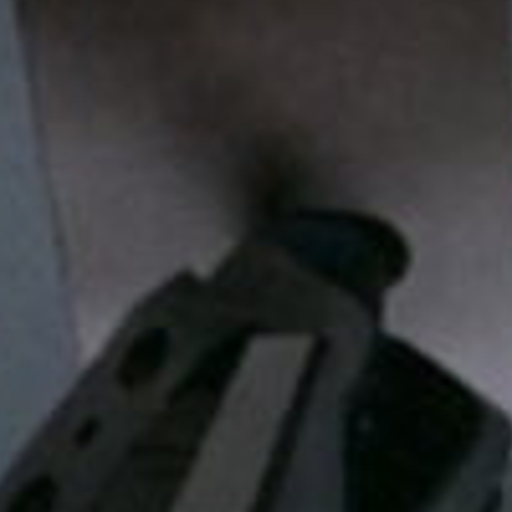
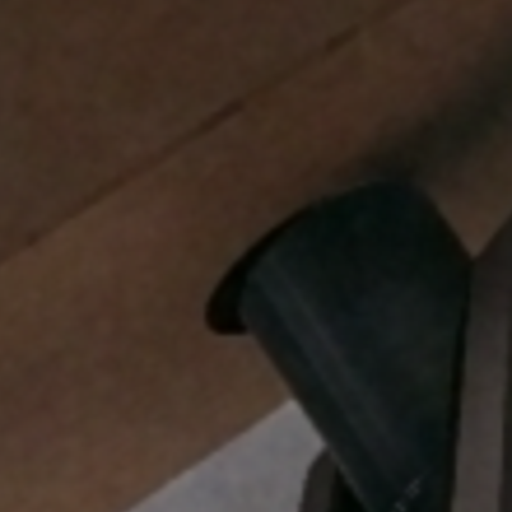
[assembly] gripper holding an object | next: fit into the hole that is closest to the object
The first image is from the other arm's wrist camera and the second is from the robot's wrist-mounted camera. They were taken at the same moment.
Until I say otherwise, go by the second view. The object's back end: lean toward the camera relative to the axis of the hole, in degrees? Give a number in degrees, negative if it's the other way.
6

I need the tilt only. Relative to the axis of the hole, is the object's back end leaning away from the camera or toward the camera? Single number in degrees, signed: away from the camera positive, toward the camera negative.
-6

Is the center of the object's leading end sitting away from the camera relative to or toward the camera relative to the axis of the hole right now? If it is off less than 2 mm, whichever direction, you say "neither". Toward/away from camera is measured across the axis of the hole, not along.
neither
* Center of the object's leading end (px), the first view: [312, 263]
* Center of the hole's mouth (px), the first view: [329, 259]
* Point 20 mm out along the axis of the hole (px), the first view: [330, 421]
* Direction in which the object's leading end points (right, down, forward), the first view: [0.01, -0.74, 0.67]
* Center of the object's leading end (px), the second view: [334, 255]
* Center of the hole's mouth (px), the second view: [306, 258]
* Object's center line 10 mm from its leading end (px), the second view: [409, 364]
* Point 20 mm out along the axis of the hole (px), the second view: [464, 489]
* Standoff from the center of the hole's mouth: 1.6 mm
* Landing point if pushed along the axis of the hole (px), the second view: [322, 237]
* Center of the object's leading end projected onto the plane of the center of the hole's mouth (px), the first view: [312, 250]
